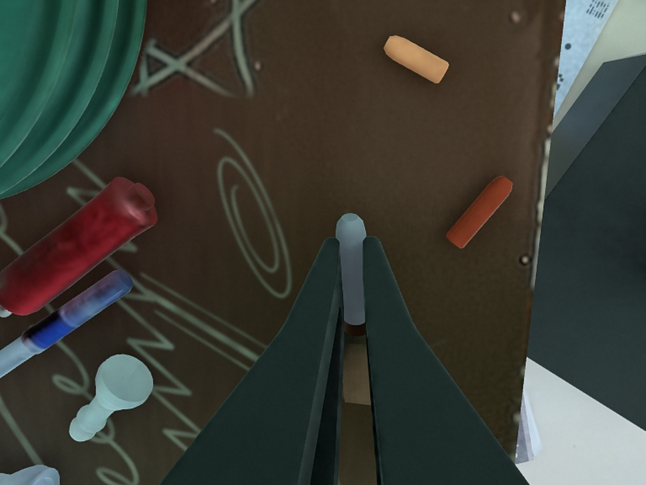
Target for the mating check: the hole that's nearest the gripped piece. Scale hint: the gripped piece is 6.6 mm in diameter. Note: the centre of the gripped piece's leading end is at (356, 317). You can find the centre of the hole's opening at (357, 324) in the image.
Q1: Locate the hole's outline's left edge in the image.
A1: (342, 325)

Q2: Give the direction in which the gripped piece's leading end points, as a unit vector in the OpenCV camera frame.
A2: [0.08, 0.85, 0.53]

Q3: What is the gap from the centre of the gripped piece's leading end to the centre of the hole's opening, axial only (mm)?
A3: 2

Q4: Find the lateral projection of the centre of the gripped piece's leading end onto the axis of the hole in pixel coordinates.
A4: (357, 318)

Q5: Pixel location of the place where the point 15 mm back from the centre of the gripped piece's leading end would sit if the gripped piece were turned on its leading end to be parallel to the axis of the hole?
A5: (353, 272)

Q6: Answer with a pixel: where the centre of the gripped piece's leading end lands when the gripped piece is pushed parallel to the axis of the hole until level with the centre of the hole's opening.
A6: (356, 324)

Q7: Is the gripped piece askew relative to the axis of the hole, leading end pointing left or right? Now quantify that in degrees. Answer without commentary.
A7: 0.1 degrees right

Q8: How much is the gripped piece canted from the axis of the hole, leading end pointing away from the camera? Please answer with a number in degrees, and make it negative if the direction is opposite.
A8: -7.5

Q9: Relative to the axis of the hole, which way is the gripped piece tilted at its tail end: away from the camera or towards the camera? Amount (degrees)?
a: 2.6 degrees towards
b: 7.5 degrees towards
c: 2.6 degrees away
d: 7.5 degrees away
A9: d

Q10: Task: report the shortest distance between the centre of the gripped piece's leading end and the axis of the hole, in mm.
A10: 0
